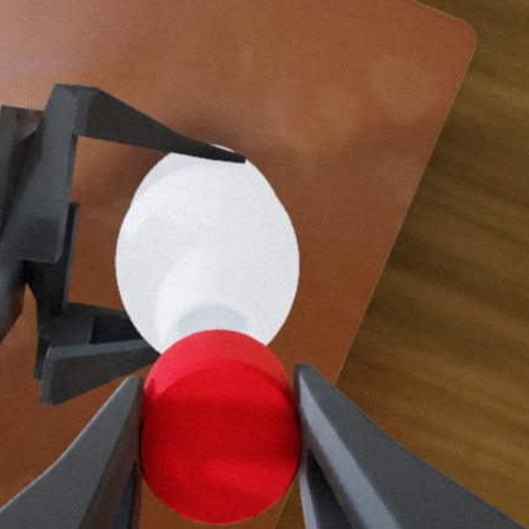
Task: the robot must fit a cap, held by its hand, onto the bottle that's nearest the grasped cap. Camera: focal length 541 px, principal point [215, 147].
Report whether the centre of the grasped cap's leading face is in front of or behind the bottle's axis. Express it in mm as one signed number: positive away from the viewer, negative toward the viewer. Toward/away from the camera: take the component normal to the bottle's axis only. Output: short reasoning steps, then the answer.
Leading end at [217, 402], bottle at [214, 348]
Gap along the axis ≈ 20.3 mm
Pushed straight on, it lands at [214, 360]
Its miss has a component of 12.4 px away from the viewer
Scale that way ≈ 4.02 px/mm
Offset = 12.4 / 4.02 = 3.1 mm
Final answer: 3.1
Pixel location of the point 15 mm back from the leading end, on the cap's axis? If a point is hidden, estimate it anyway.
[220, 444]
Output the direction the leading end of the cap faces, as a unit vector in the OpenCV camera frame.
[-0.03, -0.03, 1.00]
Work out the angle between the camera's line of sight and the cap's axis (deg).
27°
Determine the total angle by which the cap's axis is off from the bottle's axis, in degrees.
0°
